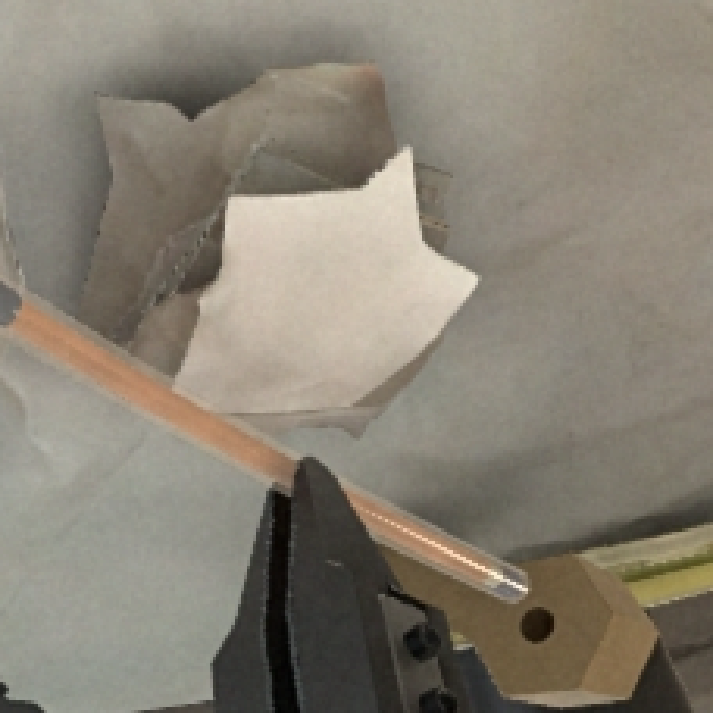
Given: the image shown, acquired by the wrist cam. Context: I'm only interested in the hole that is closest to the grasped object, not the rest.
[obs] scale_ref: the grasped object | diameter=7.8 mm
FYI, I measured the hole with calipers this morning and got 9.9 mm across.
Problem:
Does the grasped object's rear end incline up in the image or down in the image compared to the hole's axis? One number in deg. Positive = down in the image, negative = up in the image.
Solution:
-2

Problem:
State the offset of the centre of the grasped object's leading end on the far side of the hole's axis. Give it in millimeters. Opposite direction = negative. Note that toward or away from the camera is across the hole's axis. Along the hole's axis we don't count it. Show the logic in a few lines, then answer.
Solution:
Leading end at (517, 587), hole at (537, 625)
Gap along the axis ≈ 33.1 mm
Pushed straight in, it lands at (577, 611)
Its miss has a component of 32.5 px closer to the camera
Scale that way ≈ 3.42 px/mm
Offset = 32.5 / 3.42 = 9.5 mm
So: -9.5

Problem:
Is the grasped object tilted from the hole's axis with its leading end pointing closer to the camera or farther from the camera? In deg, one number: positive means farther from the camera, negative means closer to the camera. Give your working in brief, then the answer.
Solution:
If it were straight, the grasped object would be seen about 30° from end-on
It's seen about 39° from end-on
Its rear end leans 39 - 30 = 9° farther from the camera, so its leading end points closer to the camera
So: -9

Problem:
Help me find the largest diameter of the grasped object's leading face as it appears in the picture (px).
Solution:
35

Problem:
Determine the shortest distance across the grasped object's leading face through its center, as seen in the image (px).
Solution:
27

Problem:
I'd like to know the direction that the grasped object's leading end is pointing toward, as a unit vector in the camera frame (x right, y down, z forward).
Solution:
[0.65, 0.52, 0.55]
